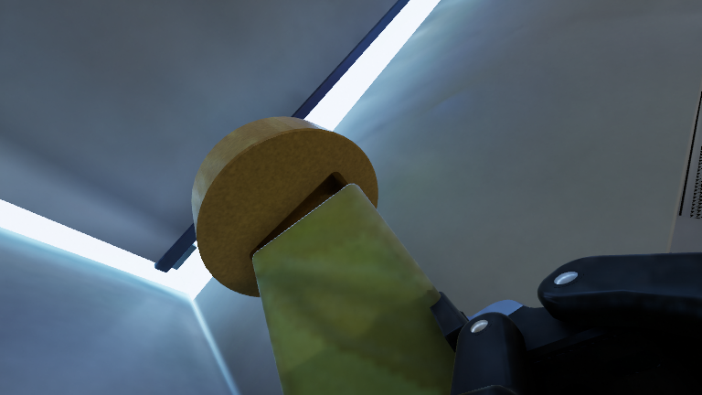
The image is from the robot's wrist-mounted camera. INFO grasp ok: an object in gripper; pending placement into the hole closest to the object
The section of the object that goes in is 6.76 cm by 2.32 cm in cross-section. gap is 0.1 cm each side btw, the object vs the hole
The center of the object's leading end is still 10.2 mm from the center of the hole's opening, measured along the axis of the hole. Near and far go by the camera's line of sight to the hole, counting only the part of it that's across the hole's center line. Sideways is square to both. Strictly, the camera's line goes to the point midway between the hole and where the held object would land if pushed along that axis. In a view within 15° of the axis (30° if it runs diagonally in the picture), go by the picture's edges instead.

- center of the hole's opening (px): [305, 222]
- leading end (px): [310, 225]
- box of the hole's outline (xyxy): [245, 168, 356, 274]
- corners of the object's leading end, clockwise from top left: [250, 253], [351, 179], [365, 199], [275, 265]
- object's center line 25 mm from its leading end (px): [328, 261]
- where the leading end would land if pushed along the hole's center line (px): [303, 216]
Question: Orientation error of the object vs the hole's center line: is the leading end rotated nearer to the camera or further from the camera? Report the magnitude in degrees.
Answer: 10 deg nearer
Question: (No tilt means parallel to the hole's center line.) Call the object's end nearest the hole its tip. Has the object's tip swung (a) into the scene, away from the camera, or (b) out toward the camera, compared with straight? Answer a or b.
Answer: b
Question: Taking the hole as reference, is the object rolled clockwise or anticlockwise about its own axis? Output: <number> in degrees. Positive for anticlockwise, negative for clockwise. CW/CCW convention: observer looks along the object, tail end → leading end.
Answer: 0
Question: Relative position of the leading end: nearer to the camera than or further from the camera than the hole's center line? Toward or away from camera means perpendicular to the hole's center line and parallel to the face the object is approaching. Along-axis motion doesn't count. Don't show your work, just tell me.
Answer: nearer
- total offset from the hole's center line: 4.8 mm
